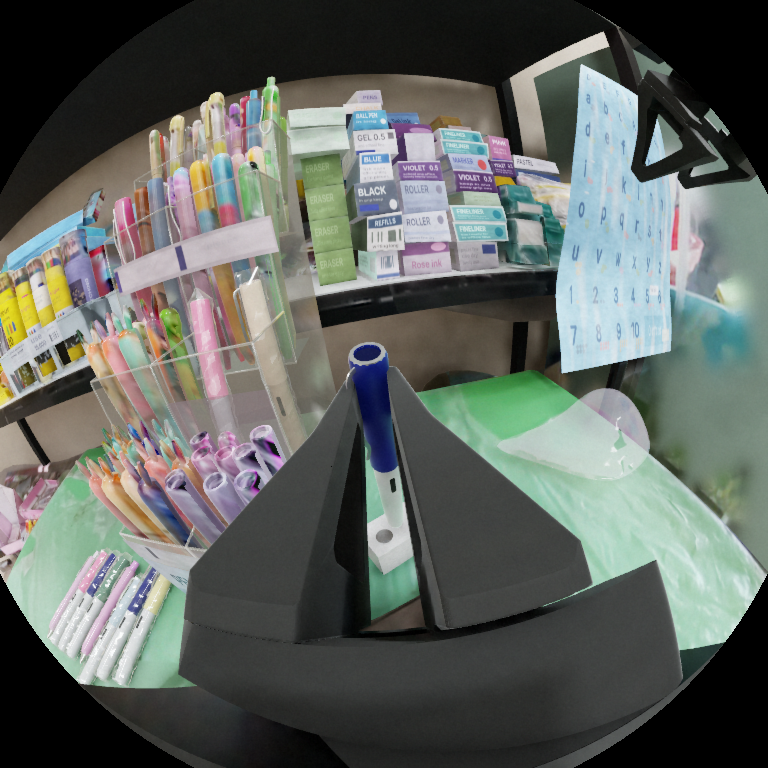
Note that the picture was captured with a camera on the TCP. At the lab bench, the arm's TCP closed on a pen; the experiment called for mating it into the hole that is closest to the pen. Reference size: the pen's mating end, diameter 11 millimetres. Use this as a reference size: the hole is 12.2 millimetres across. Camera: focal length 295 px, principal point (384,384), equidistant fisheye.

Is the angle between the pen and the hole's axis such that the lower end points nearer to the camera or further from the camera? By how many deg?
further, 14 deg
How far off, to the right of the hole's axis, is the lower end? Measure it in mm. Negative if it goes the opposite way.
9.5
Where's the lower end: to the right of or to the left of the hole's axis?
right
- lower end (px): (395,522)
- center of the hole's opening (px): (384,536)
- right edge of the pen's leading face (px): (402,521)
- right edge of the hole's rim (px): (392,534)
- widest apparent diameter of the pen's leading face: 14 px
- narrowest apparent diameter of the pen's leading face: 13 px
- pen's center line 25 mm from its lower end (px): (393,508)
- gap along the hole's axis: 16.9 mm
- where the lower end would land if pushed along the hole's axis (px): (397,535)
